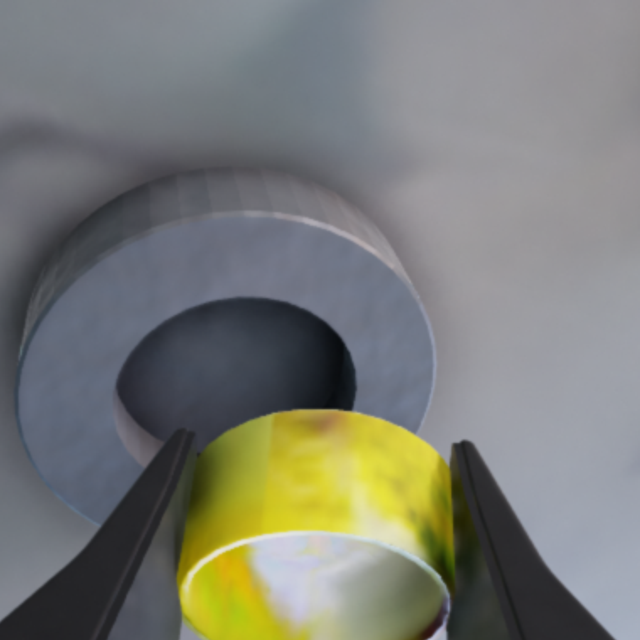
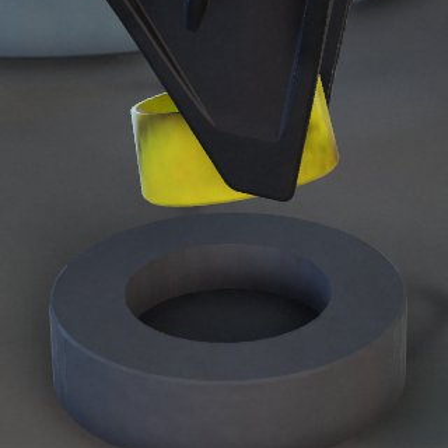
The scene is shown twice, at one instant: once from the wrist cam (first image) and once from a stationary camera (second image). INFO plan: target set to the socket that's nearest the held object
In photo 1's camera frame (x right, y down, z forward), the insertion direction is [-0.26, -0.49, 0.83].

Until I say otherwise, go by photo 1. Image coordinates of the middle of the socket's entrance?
[239, 400]
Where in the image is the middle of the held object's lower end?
[323, 491]
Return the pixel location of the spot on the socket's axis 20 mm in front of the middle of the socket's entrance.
[252, 479]
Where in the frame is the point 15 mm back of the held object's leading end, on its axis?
[317, 587]
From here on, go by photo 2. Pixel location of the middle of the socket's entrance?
[228, 291]
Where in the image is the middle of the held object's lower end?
[241, 181]
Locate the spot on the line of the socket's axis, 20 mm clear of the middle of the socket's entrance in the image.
[226, 202]
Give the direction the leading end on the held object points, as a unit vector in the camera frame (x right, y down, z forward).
[0.18, 0.96, 0.19]
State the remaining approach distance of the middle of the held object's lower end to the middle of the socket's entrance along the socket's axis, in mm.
29.4 mm
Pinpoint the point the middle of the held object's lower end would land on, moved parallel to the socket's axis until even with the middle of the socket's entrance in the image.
[244, 314]
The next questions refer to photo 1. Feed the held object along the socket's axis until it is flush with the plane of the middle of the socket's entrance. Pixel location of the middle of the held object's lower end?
[291, 374]
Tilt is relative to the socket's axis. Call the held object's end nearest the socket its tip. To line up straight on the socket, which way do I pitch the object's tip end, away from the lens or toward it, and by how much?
Away from the lens, 9°
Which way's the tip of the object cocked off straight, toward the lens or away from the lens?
Toward
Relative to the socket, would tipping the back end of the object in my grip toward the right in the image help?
Yes
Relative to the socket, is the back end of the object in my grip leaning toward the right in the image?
No
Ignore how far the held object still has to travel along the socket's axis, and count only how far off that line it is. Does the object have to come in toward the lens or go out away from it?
out
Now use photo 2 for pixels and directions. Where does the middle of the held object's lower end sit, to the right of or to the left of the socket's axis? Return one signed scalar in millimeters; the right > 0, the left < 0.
3.2
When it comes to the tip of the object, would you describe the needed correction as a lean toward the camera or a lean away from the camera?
Away
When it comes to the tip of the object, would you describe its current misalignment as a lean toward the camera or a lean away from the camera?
Toward
